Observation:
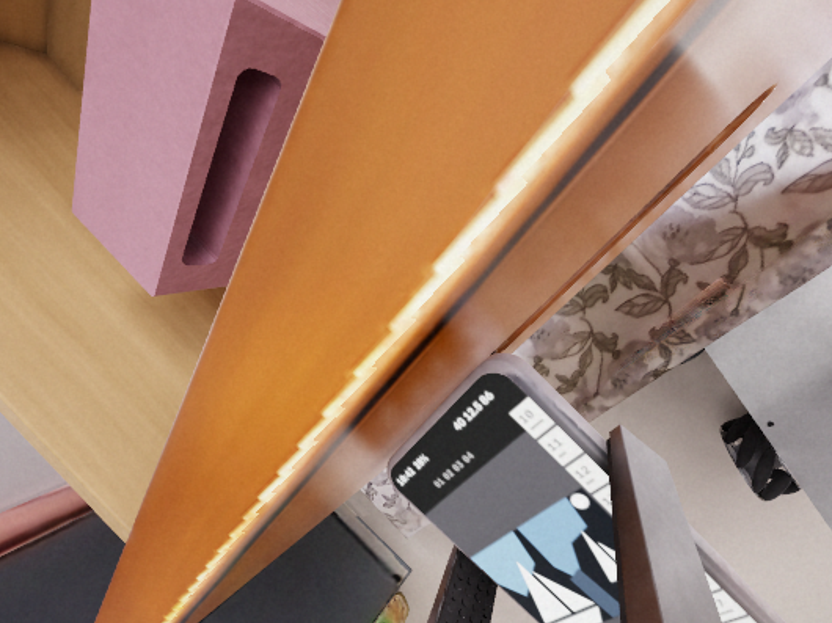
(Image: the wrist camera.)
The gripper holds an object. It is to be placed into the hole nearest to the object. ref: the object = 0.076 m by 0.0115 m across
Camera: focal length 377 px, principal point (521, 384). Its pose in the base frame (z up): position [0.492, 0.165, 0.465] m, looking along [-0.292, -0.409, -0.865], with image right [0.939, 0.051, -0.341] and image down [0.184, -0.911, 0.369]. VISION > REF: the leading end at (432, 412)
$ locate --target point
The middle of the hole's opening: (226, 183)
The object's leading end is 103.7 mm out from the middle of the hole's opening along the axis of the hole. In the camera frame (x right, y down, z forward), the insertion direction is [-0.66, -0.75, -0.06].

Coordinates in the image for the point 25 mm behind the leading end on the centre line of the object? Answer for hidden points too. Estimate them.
(484, 462)
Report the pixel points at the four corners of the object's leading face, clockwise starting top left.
(481, 359), (494, 348), (397, 451), (381, 466)
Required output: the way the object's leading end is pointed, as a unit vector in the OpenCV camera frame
[-0.71, -0.70, -0.07]
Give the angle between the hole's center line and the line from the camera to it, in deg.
51
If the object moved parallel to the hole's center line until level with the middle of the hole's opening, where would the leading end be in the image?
(221, 179)
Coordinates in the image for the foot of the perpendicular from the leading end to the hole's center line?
(433, 411)
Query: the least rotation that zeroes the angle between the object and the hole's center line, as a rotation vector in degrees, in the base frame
[-1, -2, -3]
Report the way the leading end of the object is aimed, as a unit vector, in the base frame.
[-0.77, 0.63, 0.04]
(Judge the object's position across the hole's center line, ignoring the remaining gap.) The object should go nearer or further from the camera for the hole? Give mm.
Further, 2.4 mm.
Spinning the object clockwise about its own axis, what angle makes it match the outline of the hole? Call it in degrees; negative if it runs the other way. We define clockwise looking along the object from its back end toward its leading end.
-1
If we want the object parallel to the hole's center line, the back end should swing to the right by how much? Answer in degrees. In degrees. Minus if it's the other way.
-4
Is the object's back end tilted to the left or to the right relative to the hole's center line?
Right
